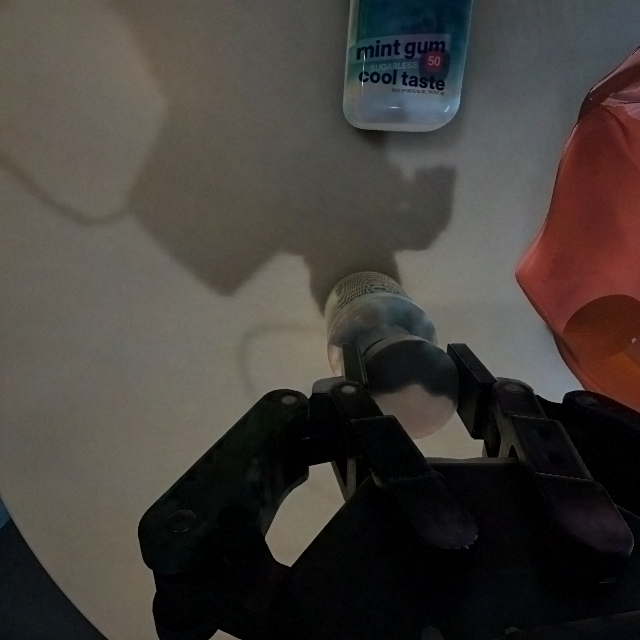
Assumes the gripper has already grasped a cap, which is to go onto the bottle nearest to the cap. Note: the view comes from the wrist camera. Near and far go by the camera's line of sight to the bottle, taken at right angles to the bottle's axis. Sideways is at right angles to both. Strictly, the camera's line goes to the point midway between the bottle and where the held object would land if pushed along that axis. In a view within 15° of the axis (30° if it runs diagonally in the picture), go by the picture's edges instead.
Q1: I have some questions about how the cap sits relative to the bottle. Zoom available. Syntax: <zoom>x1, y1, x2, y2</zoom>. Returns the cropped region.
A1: <zoom>300, 290, 480, 470</zoom>
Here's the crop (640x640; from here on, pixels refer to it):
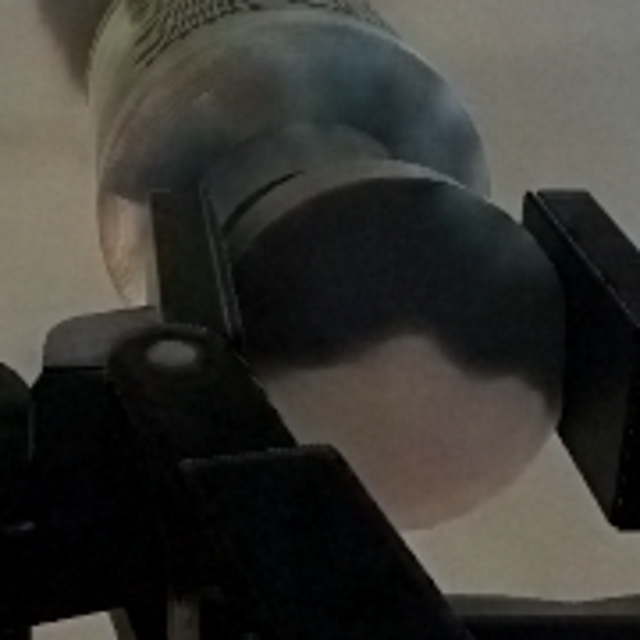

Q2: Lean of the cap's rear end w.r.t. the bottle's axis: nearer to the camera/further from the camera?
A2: nearer

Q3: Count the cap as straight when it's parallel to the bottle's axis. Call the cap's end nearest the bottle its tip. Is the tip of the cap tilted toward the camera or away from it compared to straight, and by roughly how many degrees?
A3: Away from the camera, 11°

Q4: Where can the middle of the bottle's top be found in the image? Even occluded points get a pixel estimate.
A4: (325, 282)

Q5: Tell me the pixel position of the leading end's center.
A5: (368, 326)

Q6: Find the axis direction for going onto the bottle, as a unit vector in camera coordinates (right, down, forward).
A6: [-0.02, -0.30, 0.95]

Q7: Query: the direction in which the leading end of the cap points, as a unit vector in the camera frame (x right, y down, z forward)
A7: [0.01, -0.11, 0.99]

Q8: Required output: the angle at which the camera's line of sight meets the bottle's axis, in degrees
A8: 27

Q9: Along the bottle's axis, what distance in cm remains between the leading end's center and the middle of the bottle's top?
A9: 1.5 cm

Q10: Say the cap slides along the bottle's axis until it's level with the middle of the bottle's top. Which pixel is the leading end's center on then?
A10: (341, 271)

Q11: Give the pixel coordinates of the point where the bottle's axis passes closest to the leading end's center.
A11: (349, 338)
